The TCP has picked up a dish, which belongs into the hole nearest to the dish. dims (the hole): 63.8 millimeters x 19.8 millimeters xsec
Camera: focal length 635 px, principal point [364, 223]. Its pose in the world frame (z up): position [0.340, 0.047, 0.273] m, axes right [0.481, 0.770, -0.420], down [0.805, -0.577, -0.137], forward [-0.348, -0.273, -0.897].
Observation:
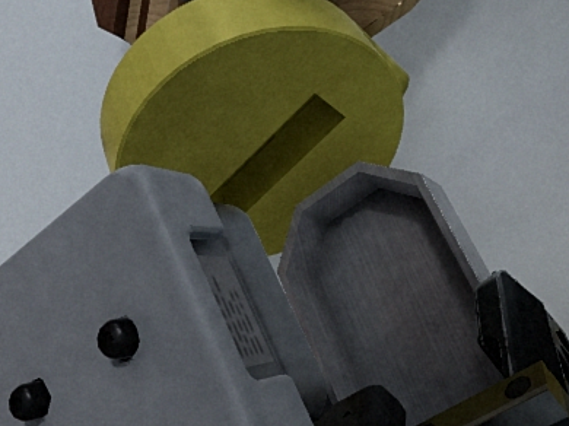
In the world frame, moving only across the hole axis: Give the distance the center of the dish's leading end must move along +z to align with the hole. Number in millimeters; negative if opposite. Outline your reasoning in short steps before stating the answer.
Move right ≈ -16.6 mm, along [0.01, 0.94, -0.34]
Move to the far side ≈ 3.7 mm, along [0.26, -0.33, -0.91]
z: -16.6 × -0.34 + 3.7 × -0.91 = 2.3 mm
Final answer: 2.3
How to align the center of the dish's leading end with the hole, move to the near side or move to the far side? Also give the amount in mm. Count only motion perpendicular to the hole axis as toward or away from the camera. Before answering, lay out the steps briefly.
Leading end at [338, 189], hole at [272, 162]
Gap along the axis ≈ 31.1 mm
Pushed straight in, it lands at [306, 135]
Its miss has a component of 6.7 px to the near side
Scale that way ≈ 1.84 px/mm
Offset = 6.7 / 1.84 = 3.6 mm
Final answer: 3.6 mm to the far side
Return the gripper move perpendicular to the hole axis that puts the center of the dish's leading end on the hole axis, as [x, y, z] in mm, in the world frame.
[0.8, -16.8, 2.3]
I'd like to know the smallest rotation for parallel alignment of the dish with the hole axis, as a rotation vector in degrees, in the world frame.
[-1, -11, 8]
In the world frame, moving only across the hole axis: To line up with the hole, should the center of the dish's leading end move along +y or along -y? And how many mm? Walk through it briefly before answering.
Move right ≈ -16.6 mm, along [0.01, 0.94, -0.34]
Move to the far side ≈ 3.7 mm, along [0.26, -0.33, -0.91]
y: -16.6 × 0.94 + 3.7 × -0.33 = -16.8 mm
Final answer: 16.8 mm -y
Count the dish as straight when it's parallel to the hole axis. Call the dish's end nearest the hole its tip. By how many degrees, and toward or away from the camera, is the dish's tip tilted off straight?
13 degrees, toward the camera.
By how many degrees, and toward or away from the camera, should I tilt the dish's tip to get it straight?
13 degrees, away from the camera.
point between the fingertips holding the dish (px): [409, 328]
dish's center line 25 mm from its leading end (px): [367, 248]
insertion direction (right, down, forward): [-0.42, -0.70, 0.58]
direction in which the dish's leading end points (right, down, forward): [-0.40, -0.83, 0.38]
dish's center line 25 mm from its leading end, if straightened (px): [369, 239]
